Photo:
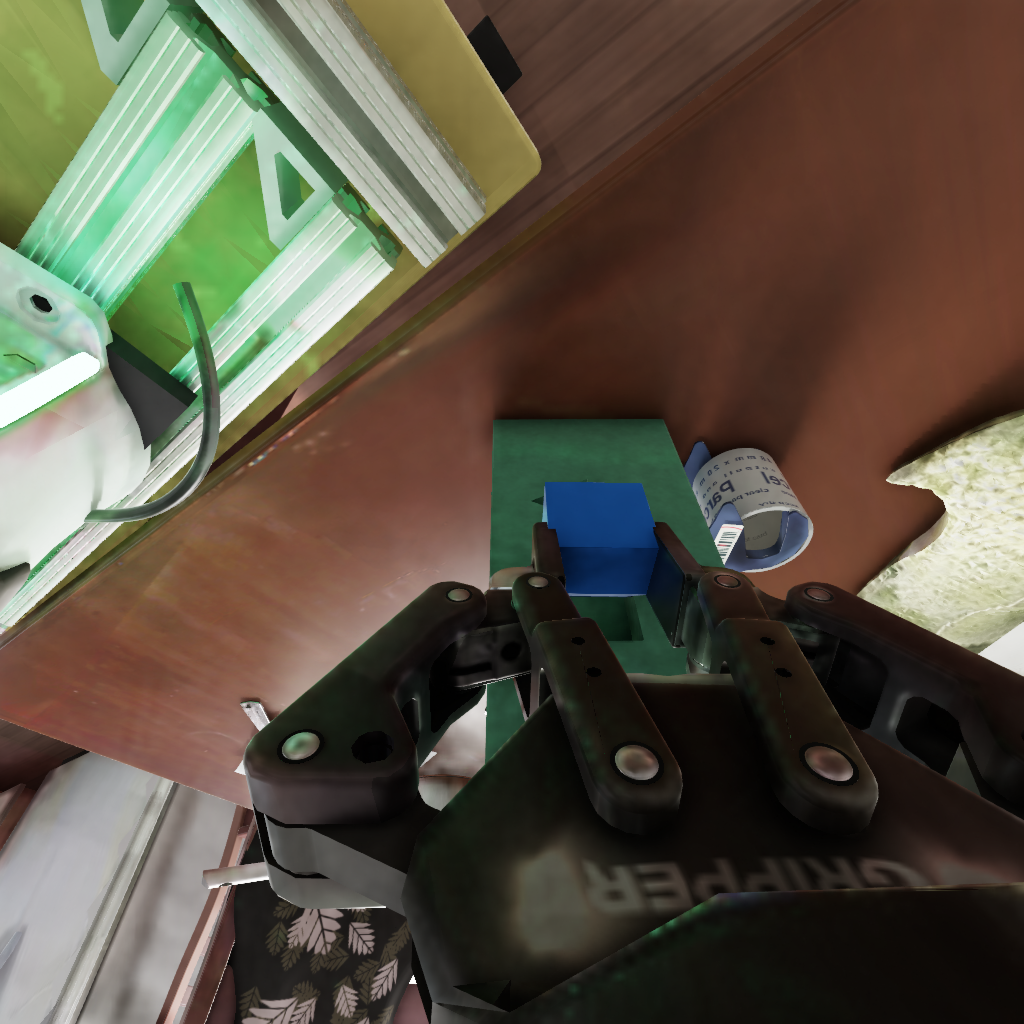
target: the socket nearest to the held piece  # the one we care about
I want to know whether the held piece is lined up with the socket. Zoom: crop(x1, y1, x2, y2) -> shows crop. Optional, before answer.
crop(430, 500, 720, 790)
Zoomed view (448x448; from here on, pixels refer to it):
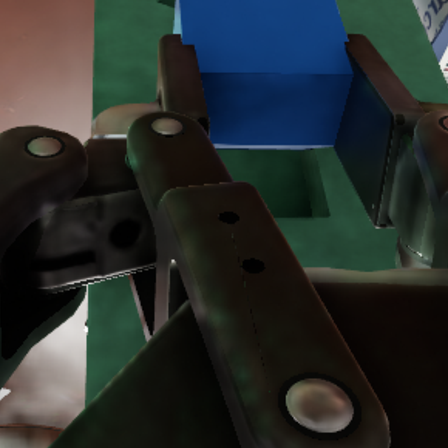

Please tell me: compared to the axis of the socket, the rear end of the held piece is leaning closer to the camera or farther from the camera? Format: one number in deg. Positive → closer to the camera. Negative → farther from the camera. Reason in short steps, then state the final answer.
If it were straight, the held piece would be seen about 43° from end-on
It's seen about 46° from end-on
Its rear end leans 46 - 43 = 3° farther from the camera, so its leading end points closer to the camera
Final answer: -3

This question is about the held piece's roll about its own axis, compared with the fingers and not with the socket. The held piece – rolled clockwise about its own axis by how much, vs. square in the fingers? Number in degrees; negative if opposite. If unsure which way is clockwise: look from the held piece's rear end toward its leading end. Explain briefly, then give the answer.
Across its leading end, its midline runs from [184, 104] to [312, 106]
Square in the fingers, that would run from [185, 105] to [312, 105]
So it's rolled about 1° clockwise
Final answer: 1

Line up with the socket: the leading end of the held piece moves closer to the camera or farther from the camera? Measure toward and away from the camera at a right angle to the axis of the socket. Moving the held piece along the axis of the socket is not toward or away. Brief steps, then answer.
Leading end at [248, 105], socket at [240, 154]
Gap along the axis ≈ 26.3 mm
Pushed straight in, it lands at [237, 180]
Its miss has a component of 26.4 px closer to the camera
Scale that way ≈ 3.27 px/mm
Offset = 26.4 / 3.27 = 8.1 mm
Final answer: Farther
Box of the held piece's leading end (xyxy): [182, 62, 324, 154]
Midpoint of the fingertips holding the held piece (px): [256, 73]
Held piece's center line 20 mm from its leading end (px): [259, 33]
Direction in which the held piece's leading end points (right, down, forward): [-0.01, 0.78, 0.62]
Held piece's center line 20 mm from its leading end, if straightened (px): [258, 37]
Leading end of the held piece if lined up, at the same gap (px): [251, 78]
